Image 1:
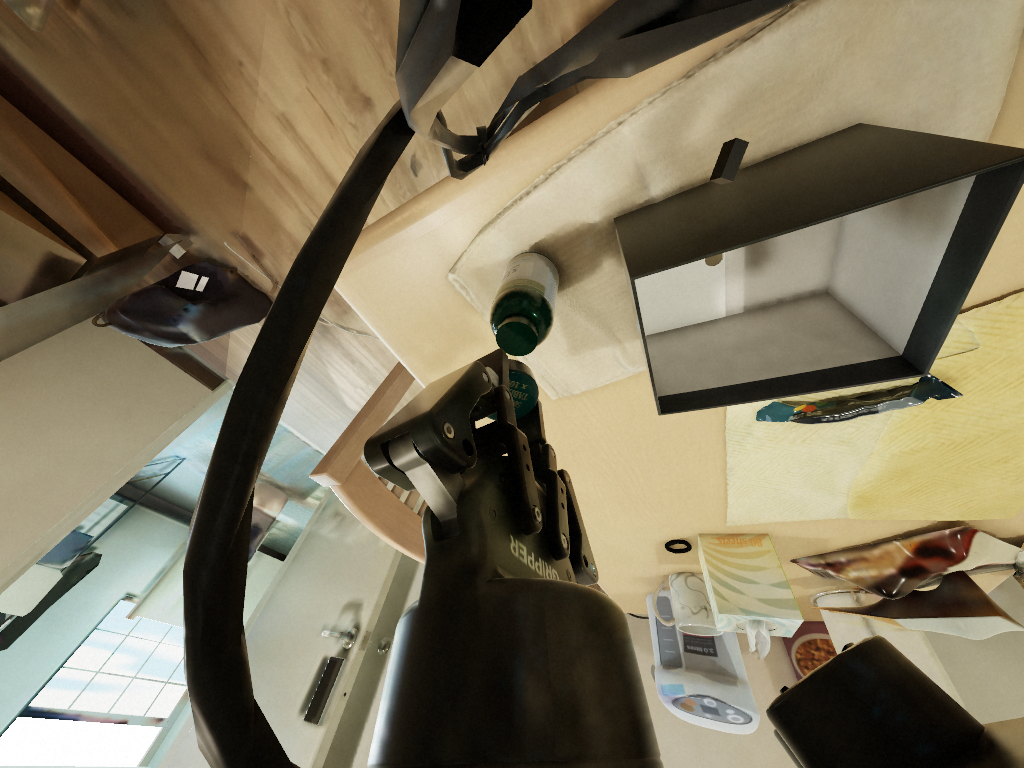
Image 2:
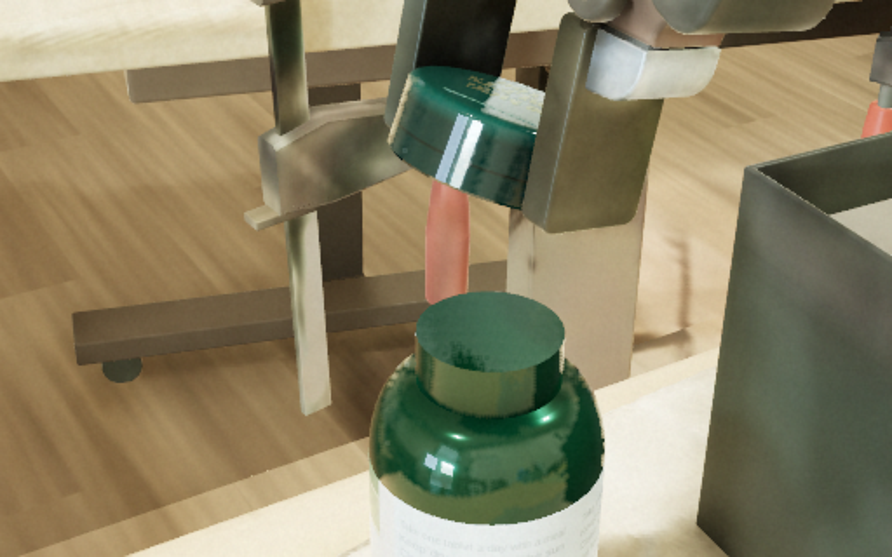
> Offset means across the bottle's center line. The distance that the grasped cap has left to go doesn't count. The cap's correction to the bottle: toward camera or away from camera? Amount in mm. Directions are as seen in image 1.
Toward camera, 8 mm.
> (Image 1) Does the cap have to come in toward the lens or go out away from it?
in
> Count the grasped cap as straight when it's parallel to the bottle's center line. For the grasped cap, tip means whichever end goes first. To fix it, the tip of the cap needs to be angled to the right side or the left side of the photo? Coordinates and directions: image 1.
It needs to be angled to the right side.
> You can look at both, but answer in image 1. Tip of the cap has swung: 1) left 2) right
1
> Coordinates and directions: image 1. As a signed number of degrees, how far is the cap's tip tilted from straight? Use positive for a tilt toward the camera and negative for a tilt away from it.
-13°
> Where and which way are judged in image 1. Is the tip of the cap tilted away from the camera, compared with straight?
Yes
